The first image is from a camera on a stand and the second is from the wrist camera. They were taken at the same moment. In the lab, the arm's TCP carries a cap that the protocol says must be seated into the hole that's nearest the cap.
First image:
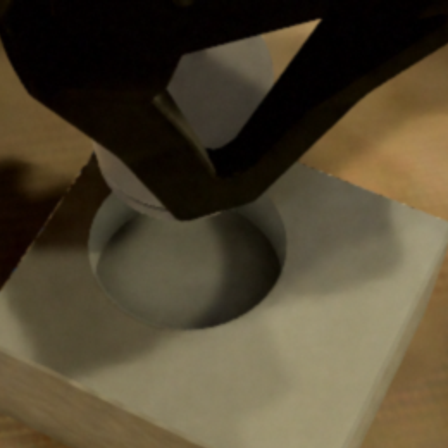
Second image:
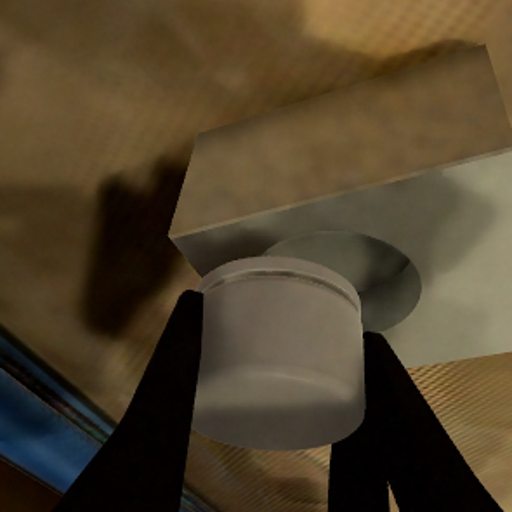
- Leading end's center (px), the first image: [183, 145]
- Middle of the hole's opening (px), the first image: [187, 242]
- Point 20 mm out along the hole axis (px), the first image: [185, 176]
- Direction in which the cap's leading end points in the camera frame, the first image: [0.09, 0.40, 0.91]
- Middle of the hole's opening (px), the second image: [334, 290]
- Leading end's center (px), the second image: [277, 304]
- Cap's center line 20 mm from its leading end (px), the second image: [270, 409]
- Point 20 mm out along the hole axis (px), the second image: [332, 377]
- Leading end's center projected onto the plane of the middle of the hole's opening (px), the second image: [282, 260]
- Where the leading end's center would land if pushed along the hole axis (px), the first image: [184, 180]
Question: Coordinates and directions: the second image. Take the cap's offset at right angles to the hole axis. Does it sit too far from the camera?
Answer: No.
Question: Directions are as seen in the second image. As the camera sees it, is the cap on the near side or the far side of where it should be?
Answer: the near side
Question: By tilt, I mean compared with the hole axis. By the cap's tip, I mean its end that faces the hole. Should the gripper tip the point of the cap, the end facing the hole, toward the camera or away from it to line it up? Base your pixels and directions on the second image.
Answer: Away from it
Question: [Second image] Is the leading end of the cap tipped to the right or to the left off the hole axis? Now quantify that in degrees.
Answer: Left, 2 degrees
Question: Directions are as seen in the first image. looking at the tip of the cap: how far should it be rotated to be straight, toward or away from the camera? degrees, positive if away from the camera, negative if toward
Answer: -4°
